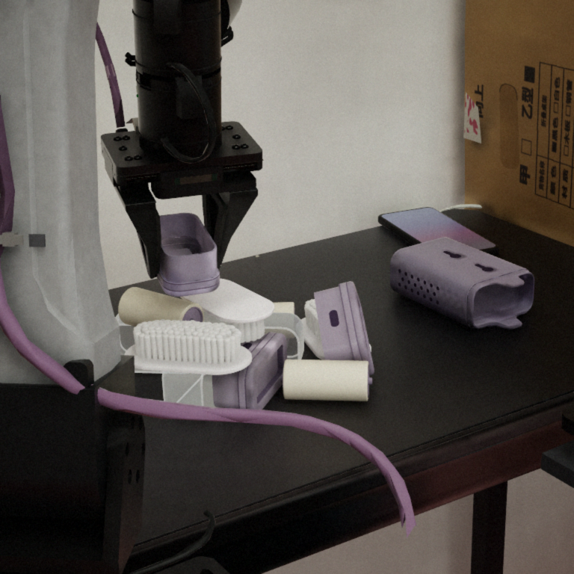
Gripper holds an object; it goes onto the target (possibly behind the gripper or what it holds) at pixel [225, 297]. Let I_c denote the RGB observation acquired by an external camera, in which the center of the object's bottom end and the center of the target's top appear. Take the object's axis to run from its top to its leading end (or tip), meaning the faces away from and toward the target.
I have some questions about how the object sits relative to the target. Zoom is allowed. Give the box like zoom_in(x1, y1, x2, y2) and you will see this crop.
zoom_in(40, 150, 320, 430)
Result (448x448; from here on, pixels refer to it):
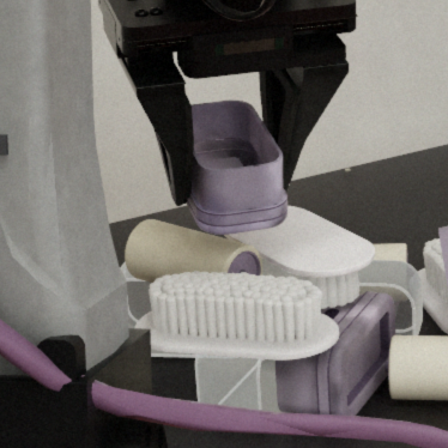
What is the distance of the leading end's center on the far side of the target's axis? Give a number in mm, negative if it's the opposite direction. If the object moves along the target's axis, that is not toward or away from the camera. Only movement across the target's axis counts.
-12.6
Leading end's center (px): (228, 196)
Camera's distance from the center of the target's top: 85.2 cm
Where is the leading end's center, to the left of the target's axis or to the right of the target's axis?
Left
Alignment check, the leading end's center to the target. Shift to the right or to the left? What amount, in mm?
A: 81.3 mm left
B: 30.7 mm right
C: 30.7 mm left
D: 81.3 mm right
B
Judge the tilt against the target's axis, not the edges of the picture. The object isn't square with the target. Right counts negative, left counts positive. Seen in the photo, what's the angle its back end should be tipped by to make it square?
2°
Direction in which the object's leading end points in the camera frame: [-0.02, 0.88, 0.48]
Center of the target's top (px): (296, 235)
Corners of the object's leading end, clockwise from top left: (167, 167), (251, 156), (293, 226), (203, 239)
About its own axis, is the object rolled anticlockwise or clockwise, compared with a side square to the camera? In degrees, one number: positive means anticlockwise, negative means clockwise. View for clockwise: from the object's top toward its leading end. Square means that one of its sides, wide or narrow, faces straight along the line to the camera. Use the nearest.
14
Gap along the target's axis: 27.0 mm
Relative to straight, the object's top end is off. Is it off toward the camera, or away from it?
toward
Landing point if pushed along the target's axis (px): (232, 250)
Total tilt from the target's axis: 7°
